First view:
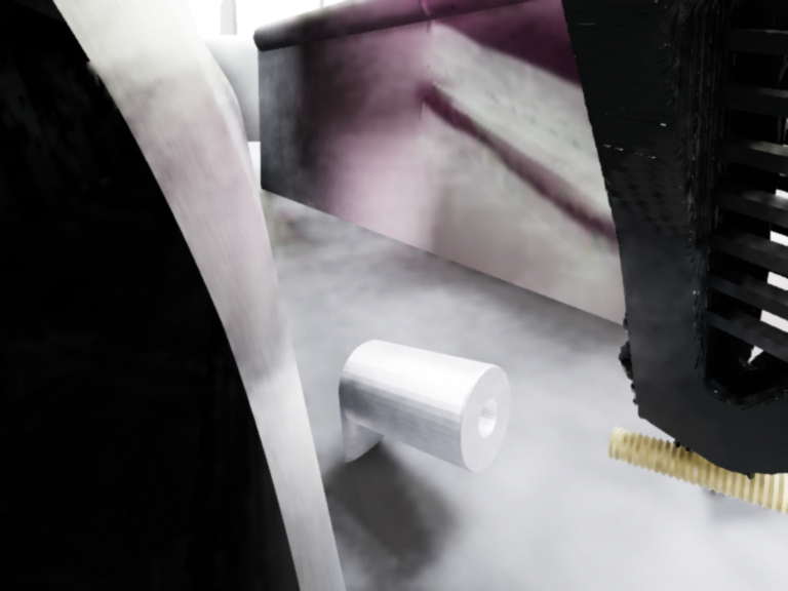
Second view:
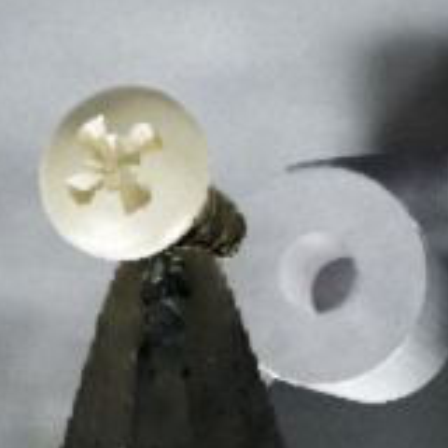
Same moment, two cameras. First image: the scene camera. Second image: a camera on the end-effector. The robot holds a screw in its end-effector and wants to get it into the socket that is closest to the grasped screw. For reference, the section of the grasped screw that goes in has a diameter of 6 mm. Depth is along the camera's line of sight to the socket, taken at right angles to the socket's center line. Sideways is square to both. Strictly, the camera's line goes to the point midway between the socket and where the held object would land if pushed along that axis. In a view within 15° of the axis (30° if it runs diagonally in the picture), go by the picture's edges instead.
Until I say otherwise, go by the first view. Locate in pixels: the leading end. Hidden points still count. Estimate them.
(613,442)
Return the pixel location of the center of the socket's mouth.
(488,418)
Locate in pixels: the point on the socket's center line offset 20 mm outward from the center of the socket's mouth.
(591,450)
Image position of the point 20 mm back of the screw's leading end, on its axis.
(762,486)
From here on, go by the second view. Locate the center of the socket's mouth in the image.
(318,272)
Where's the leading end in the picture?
(212,229)
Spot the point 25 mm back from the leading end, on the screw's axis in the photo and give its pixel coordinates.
(124,171)
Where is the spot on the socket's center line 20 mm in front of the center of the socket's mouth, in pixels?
(274,241)
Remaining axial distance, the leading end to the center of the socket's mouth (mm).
22 mm
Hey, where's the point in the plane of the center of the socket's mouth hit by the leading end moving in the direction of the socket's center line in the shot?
(270,266)
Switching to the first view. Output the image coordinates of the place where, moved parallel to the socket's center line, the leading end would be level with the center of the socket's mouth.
(499,409)
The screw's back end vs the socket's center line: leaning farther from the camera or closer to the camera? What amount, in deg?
Closer, 1.4 degrees
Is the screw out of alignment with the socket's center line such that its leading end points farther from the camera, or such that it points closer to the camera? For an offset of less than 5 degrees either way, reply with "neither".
neither
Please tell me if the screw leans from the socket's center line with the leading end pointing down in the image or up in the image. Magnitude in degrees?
Up, 0.4 degrees
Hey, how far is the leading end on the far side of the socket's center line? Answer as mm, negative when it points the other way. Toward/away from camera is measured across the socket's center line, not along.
+4
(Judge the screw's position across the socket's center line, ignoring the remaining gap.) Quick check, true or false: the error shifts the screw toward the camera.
False
